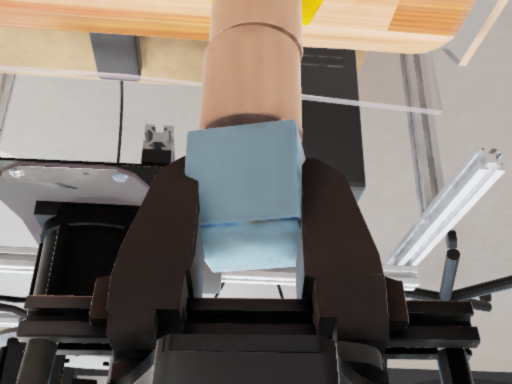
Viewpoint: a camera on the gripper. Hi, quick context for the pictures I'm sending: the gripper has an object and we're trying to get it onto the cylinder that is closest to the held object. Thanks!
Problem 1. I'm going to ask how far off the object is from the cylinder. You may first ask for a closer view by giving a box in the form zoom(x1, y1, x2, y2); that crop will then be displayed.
zoom(100, 60, 320, 280)
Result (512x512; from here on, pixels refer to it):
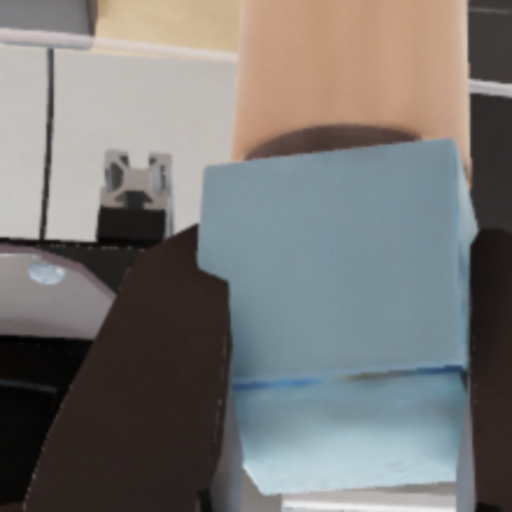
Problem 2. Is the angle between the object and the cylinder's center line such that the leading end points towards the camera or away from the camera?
away
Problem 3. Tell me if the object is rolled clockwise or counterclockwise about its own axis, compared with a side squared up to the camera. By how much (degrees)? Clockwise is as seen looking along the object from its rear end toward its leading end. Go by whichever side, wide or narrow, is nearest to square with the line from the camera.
counterclockwise, 12 degrees
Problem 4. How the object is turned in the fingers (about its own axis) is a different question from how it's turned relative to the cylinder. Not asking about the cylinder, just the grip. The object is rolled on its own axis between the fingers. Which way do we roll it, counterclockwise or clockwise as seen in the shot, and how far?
Clockwise, 12°
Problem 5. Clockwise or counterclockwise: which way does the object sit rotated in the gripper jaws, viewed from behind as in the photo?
Counterclockwise
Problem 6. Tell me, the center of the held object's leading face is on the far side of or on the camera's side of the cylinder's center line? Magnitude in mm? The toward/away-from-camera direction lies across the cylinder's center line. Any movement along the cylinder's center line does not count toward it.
far side, 1 mm
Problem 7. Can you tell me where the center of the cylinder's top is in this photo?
(349, 192)
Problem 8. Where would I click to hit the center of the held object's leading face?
(353, 220)
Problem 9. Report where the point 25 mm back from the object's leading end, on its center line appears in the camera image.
(351, 409)
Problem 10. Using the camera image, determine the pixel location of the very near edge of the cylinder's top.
(351, 121)
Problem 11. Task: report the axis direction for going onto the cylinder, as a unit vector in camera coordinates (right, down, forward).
[0.01, -0.89, 0.46]
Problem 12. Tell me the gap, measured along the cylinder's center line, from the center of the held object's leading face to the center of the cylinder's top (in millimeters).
3 mm
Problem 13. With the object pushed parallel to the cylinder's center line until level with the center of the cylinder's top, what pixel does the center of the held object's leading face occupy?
(354, 196)
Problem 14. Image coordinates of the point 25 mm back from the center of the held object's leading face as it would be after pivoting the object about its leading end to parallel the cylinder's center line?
(349, 412)
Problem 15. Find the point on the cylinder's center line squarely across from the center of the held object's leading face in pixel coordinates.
(349, 216)
